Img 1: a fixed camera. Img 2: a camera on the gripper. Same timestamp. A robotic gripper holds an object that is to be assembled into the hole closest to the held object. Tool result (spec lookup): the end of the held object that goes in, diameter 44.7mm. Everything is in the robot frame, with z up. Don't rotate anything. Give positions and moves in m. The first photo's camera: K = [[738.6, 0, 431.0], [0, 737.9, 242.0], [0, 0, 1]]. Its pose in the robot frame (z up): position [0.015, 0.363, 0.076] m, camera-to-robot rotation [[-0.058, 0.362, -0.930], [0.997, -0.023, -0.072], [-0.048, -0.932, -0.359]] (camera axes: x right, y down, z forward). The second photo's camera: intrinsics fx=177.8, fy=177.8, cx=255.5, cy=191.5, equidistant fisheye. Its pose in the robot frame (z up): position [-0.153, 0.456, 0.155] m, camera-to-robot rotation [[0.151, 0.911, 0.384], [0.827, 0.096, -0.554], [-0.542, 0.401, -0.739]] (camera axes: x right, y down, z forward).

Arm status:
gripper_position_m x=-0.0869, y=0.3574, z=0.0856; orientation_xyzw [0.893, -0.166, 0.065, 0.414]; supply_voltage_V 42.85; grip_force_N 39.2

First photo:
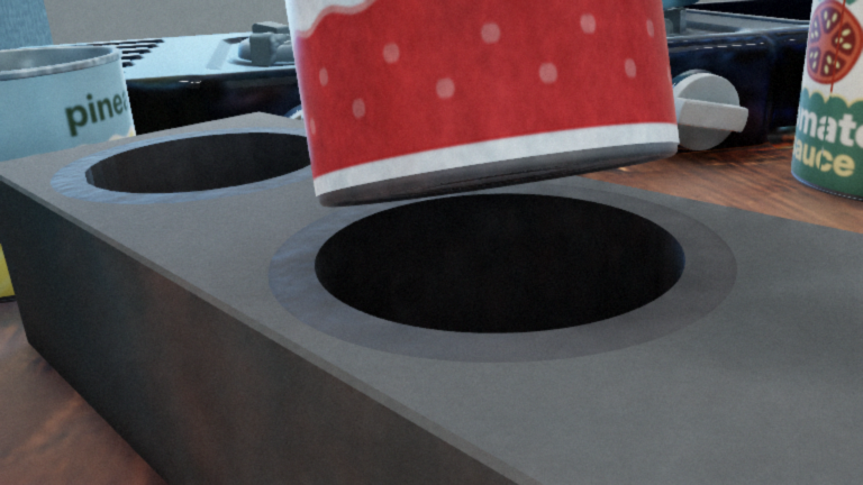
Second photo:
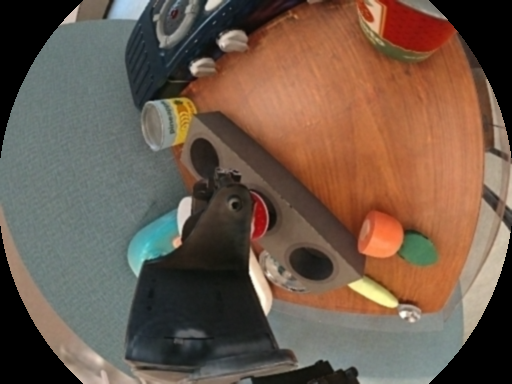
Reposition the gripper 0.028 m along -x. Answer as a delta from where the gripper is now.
x=-0.0280, y=0.0000, z=0.0000
